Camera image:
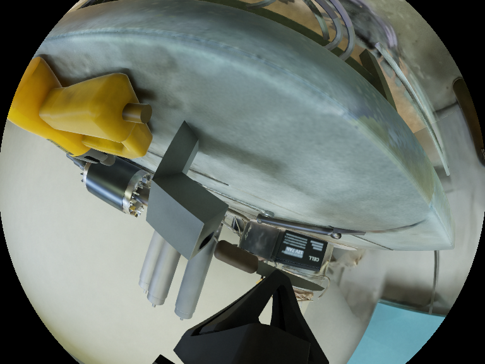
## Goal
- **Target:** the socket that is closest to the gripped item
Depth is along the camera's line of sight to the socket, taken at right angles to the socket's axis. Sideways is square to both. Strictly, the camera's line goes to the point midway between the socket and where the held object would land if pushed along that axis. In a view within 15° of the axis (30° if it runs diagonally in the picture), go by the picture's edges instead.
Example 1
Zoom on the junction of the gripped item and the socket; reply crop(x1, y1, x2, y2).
crop(180, 200, 300, 320)
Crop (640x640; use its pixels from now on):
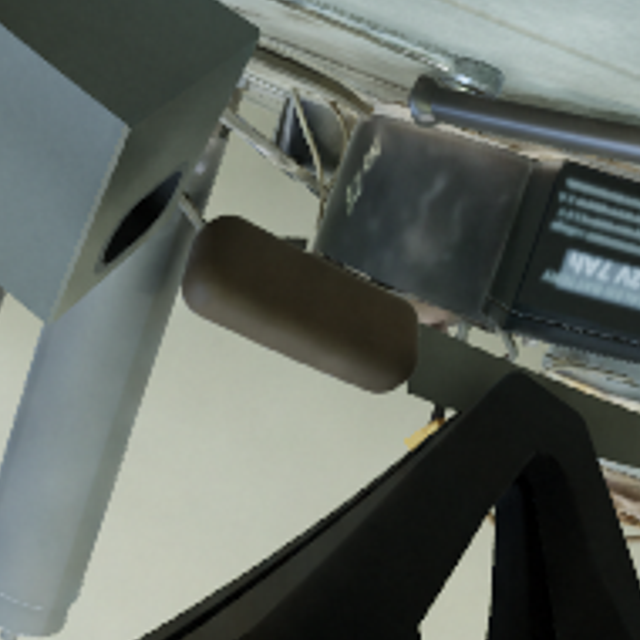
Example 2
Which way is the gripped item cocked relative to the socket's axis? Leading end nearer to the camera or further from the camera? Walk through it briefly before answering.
If it were straight, the gripped item would be seen about 82° from end-on
It's seen about 104° from end-on
Its tail end leans 104 - 82 = 22° further from the camera, so its leading end points nearer to the camera
=> nearer
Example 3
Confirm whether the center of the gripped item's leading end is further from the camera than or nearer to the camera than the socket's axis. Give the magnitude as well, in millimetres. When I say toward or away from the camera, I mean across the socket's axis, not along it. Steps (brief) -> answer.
Leading end at (193, 252), socket at (143, 217)
Gap along the axis ≈ 8.4 mm
Pushed straight in, it lands at (139, 212)
Its miss has a component of 5.4 px nearer to the camera
Scale that way ≈ 1.7 px/mm
Offset = 5.4 / 1.7 = 3.2 mm
=> 3.2 mm nearer
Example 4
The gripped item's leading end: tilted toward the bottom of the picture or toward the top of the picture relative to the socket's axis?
down
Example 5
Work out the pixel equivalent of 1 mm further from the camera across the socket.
1.7
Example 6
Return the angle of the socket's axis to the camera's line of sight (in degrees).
78
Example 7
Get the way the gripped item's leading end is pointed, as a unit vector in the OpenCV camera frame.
[-0.83, -0.53, -0.18]
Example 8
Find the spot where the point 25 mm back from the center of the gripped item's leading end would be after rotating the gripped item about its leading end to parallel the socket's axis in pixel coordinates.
(360, 368)
